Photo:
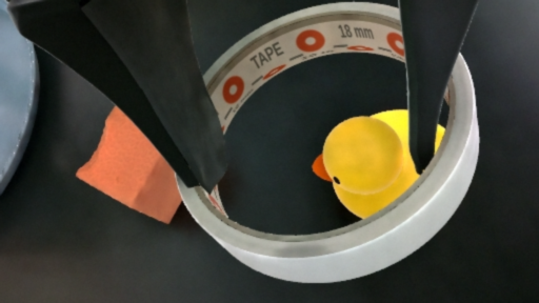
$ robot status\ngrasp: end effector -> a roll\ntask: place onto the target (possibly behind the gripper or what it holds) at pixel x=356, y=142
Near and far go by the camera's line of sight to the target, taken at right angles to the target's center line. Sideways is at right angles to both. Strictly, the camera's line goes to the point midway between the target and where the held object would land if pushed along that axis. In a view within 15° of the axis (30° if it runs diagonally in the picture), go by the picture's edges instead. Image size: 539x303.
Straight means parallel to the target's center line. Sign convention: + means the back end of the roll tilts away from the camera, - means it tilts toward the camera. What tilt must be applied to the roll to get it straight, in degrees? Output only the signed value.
-13
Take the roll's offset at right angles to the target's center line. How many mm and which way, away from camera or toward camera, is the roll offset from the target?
1.8 mm toward the camera.
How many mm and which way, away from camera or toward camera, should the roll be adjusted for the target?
1.8 mm away from the camera.
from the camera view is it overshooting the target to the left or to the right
to the left
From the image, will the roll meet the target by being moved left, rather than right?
No
